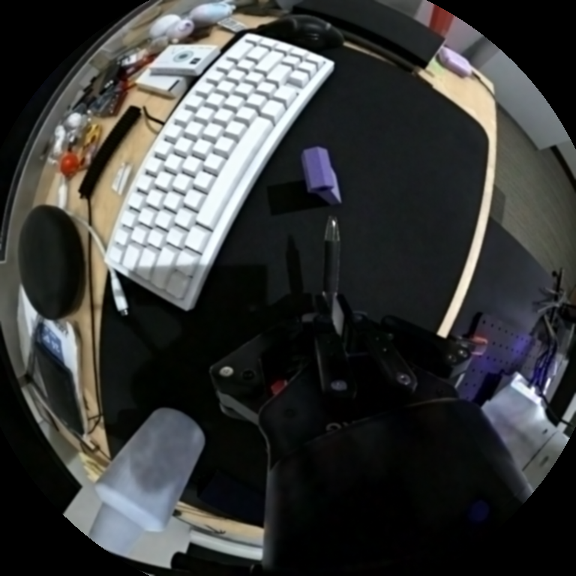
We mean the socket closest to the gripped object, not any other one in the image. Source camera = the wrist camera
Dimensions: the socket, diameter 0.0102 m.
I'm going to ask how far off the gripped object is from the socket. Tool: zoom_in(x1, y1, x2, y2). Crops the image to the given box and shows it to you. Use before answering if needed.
zoom_in(260, 180, 370, 290)
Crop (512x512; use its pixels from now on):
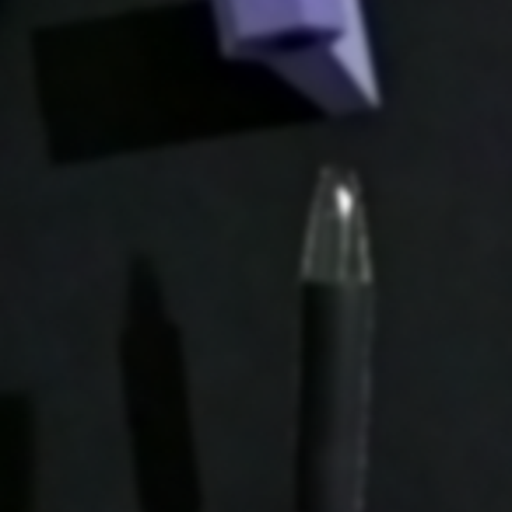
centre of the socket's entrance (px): (285, 44)
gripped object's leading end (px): (338, 165)
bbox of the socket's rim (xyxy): [252, 33, 319, 54]
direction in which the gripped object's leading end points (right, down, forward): [-0.02, -0.93, -0.36]
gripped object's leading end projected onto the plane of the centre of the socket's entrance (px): (314, 39)
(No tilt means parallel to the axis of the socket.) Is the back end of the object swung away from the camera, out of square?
Yes
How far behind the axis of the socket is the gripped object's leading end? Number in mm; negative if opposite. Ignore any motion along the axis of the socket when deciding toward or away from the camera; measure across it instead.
-0.3
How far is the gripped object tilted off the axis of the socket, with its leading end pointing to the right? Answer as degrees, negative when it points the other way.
+10
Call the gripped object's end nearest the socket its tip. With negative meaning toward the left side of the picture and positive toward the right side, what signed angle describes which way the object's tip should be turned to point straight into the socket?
-10°
